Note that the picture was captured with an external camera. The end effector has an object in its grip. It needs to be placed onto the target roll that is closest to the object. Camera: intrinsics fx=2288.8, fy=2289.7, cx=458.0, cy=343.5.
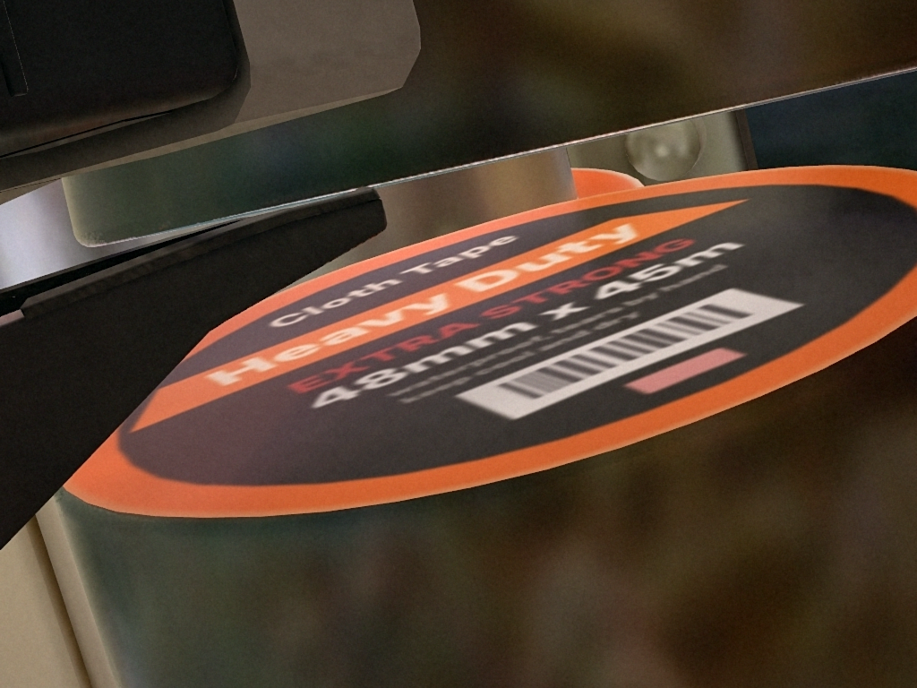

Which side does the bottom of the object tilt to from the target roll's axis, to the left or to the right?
Left
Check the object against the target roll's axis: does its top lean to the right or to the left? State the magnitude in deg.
Right, 3 deg
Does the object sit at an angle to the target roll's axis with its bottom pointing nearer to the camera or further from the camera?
Nearer
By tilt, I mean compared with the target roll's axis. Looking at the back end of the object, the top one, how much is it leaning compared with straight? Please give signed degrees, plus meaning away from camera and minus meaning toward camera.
+11°
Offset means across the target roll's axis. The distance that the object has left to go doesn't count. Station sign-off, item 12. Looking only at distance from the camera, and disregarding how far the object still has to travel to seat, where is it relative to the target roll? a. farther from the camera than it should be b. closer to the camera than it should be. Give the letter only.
b
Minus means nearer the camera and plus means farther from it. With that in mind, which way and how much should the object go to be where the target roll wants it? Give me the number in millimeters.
+8.7 mm
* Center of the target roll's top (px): [515, 317]
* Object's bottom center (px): [580, 142]
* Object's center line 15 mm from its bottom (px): [555, 21]
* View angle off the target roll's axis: 75 deg
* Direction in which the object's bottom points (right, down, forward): [0.21, 0.98, 0.07]
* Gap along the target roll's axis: 21.5 mm
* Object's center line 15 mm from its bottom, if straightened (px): [550, 23]
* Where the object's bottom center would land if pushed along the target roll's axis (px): [623, 306]
